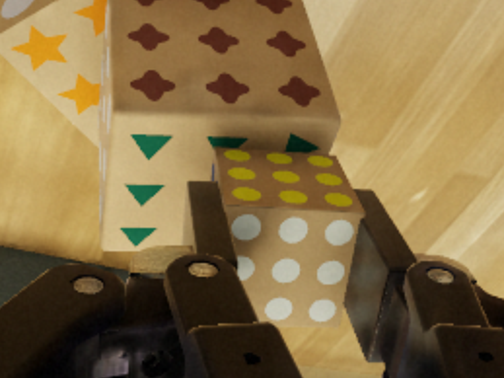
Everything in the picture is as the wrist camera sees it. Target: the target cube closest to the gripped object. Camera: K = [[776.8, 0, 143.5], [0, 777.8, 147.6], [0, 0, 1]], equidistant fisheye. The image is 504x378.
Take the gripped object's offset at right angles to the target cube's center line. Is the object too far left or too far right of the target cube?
right

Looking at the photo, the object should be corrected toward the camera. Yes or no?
No

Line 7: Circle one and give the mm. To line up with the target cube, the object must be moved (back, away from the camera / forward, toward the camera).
Back, away from the camera, 2 mm

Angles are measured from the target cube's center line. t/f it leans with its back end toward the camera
true

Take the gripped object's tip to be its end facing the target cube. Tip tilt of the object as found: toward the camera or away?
As found, the tip is tilted 24° away from the camera.

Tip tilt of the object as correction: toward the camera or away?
As correction, the tip should be tilted 24° toward the camera.
